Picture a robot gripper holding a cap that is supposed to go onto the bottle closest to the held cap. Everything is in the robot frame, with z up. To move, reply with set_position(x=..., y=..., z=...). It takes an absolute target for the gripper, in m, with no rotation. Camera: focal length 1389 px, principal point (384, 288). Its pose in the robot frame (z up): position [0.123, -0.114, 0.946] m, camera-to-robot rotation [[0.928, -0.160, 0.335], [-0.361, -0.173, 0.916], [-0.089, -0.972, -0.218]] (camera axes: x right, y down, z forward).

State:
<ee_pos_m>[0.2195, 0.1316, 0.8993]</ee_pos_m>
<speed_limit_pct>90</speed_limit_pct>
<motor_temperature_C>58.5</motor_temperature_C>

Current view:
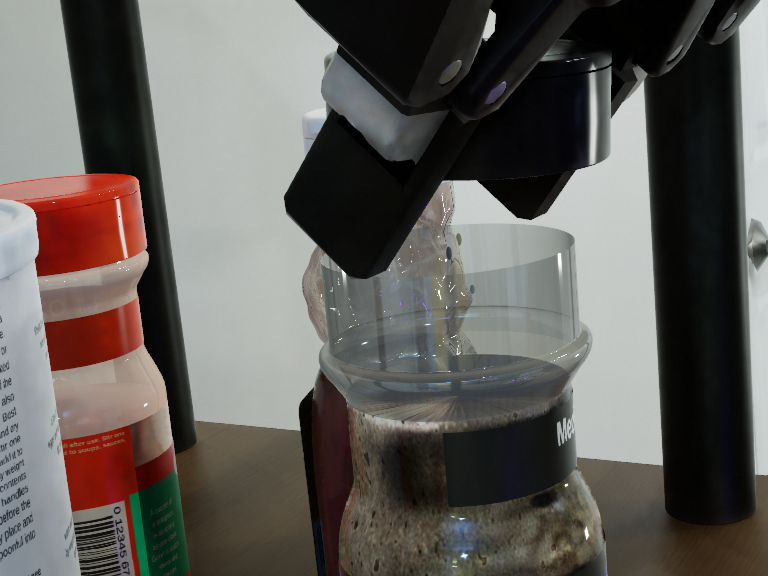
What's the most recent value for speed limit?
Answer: 90%
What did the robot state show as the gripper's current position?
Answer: [0.2195, 0.1316, 0.8993]
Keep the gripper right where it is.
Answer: set_position(x=0.2195, y=0.1316, z=0.8993)
